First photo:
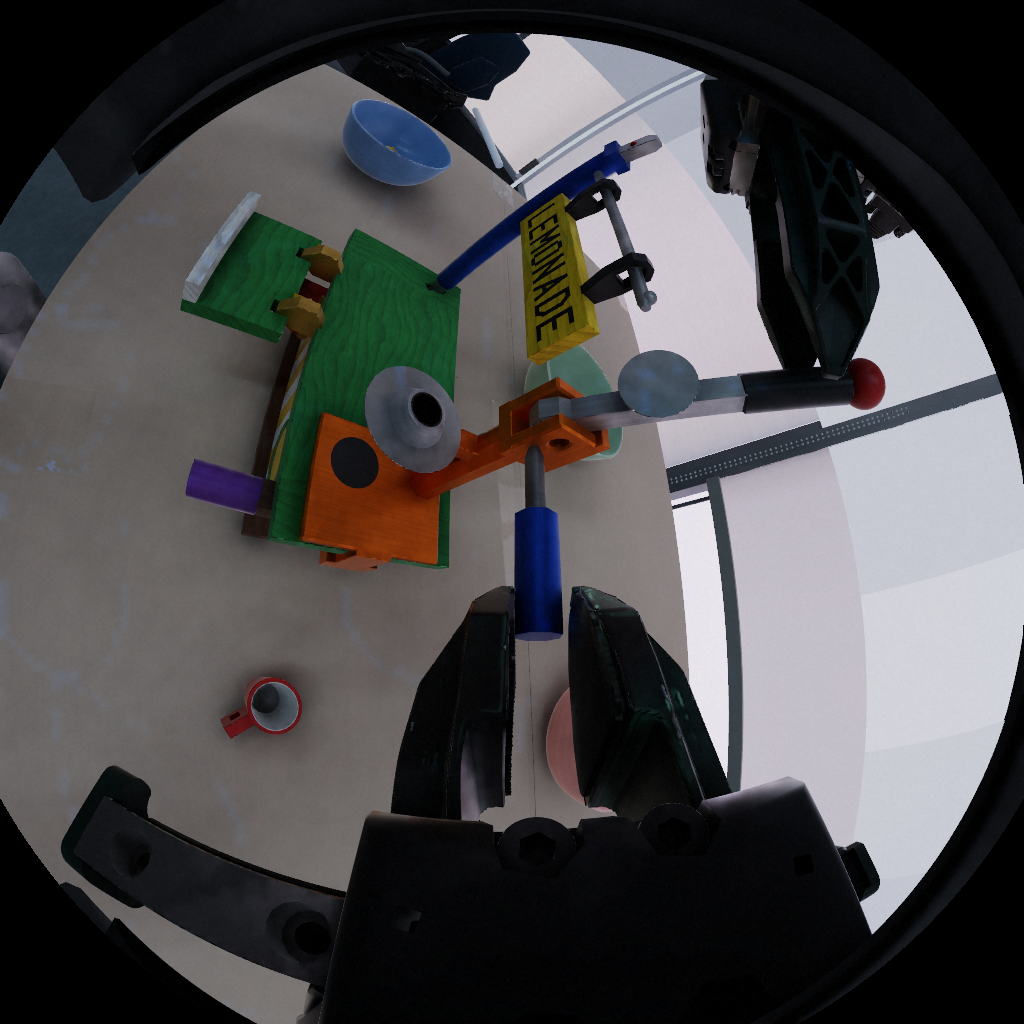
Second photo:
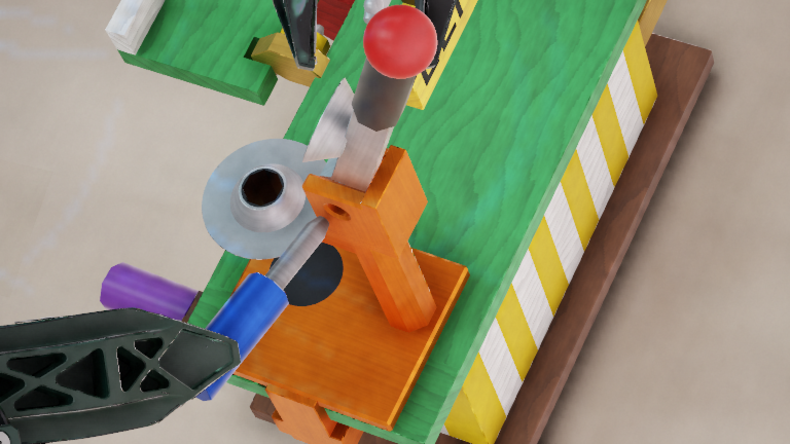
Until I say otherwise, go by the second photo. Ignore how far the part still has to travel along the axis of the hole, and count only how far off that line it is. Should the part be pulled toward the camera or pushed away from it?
pulled
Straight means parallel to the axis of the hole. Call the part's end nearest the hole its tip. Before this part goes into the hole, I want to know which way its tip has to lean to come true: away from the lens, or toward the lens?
Toward the lens
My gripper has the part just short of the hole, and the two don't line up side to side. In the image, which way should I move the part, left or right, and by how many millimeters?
Right, 2.0 mm
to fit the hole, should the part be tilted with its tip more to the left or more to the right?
left
